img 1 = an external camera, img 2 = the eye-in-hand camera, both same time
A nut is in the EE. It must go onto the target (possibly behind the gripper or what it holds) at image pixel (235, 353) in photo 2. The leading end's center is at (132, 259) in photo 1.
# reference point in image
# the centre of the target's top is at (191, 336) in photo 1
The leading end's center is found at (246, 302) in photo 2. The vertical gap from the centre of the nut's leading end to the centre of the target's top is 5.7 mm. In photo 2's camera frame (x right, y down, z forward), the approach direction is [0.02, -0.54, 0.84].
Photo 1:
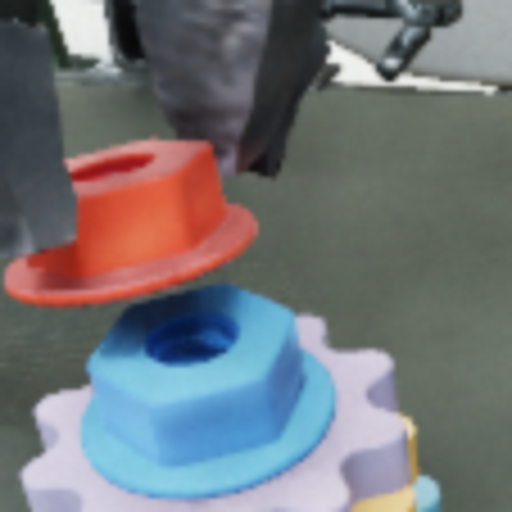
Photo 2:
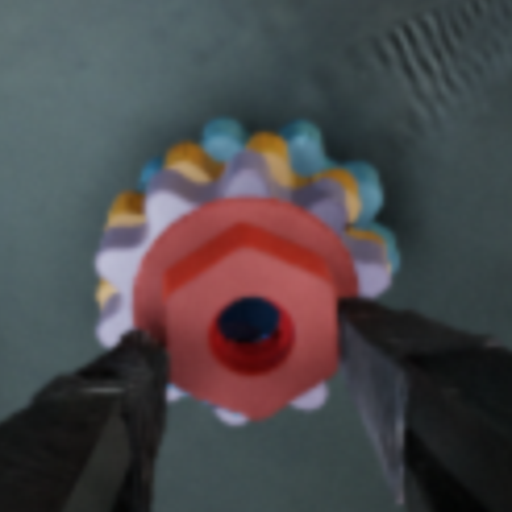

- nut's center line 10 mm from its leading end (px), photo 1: (115, 188)
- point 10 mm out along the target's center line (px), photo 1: (177, 268)
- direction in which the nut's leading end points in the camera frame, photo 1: [0.20, 0.91, 0.35]
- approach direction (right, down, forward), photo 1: [0.16, 0.83, 0.54]
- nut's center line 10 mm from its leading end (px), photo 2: (251, 328)
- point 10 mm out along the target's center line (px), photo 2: (234, 390)
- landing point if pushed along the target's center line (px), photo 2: (246, 283)
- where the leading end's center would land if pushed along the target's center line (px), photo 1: (140, 295)
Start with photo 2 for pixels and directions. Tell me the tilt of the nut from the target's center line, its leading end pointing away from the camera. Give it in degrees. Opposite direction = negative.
11
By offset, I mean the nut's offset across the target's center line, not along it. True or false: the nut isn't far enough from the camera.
True
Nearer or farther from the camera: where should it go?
farther
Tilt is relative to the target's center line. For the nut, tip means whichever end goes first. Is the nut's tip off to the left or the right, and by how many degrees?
The left, 5°
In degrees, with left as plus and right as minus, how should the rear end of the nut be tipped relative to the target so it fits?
+5°
